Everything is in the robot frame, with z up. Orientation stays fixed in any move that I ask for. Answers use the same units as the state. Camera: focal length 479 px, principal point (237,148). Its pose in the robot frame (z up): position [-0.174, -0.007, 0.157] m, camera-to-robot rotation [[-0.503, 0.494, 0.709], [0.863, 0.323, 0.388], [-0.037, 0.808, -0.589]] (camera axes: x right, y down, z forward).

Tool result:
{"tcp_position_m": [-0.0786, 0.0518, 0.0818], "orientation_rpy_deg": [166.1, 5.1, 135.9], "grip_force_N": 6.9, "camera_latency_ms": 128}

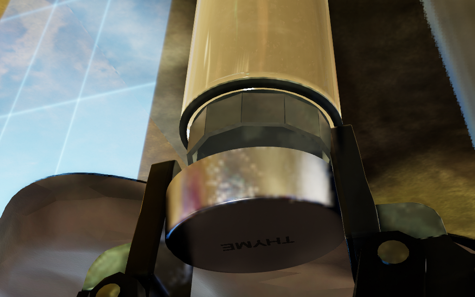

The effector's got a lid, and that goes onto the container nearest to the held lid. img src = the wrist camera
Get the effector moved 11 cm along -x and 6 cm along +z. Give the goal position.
[-0.1886, 0.0518, 0.1418]

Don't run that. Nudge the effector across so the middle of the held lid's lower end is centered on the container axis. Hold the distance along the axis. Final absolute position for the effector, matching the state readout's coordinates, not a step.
[-0.0822, 0.0515, 0.0818]
